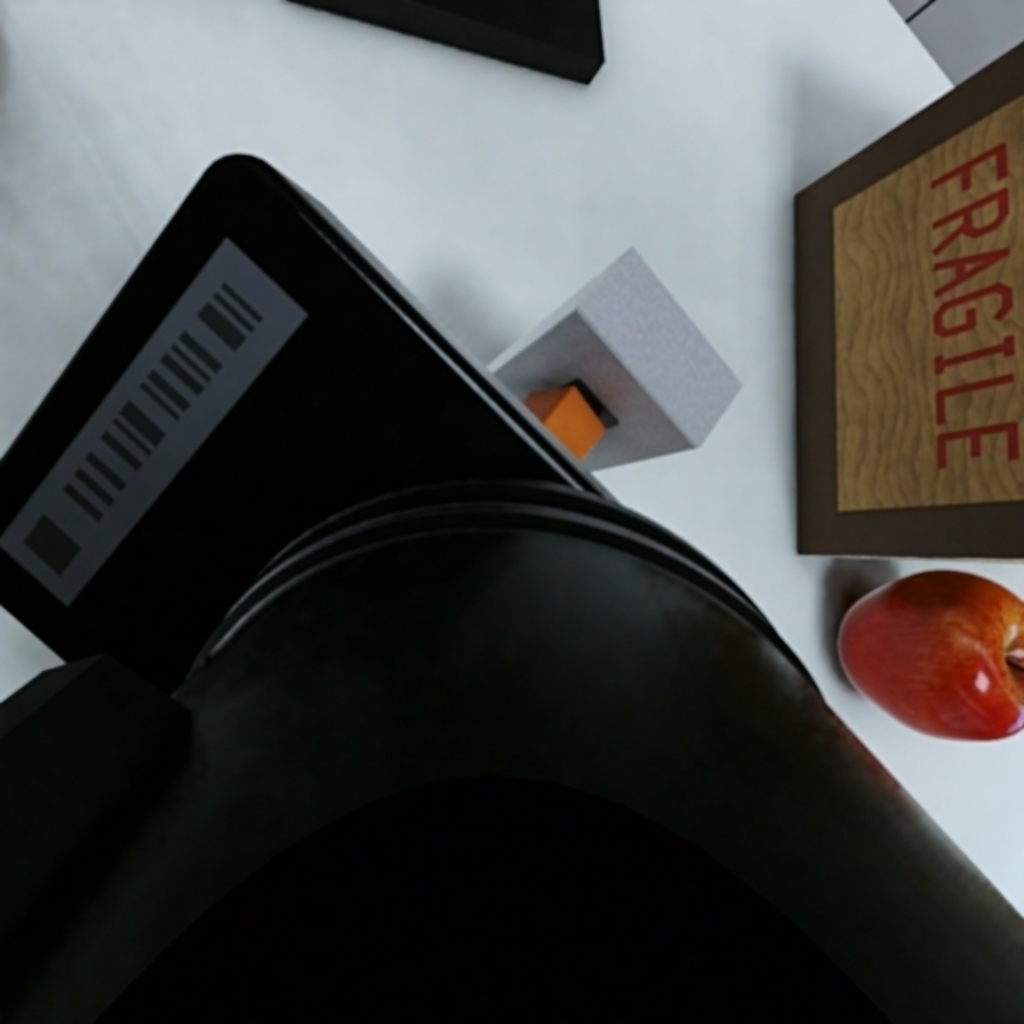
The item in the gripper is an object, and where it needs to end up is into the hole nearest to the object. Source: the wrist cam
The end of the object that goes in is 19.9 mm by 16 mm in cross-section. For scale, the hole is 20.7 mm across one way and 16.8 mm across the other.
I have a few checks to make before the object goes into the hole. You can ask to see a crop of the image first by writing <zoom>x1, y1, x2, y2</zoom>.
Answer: <zoom>490, 300, 660, 470</zoom>
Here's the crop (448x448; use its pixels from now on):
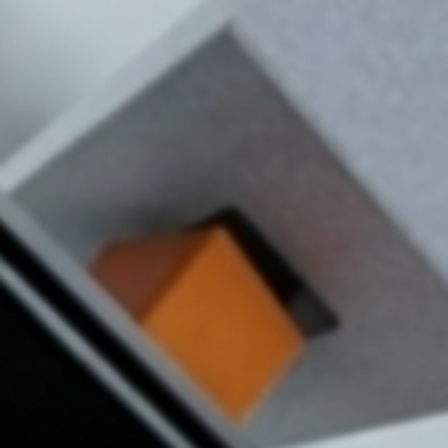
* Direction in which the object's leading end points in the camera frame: [0.60, -0.75, 0.28]
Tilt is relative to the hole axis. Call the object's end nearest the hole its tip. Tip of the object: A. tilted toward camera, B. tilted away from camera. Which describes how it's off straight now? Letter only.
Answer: A
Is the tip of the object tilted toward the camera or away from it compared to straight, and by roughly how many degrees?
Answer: Toward the camera, 2°
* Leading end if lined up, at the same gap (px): (224, 304)
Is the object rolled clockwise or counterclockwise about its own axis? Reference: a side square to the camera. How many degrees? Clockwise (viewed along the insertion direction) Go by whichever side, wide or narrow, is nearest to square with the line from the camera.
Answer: Clockwise, 26°
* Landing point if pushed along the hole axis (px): (220, 272)
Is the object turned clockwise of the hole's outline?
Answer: Yes.
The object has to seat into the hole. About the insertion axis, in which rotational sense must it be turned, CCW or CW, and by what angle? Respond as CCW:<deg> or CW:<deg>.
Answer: CCW:12
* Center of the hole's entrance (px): (236, 289)
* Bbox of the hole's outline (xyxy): [136, 202, 346, 363]
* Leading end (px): (207, 287)
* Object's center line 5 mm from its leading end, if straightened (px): (180, 321)
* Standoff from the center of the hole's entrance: 2.3 mm
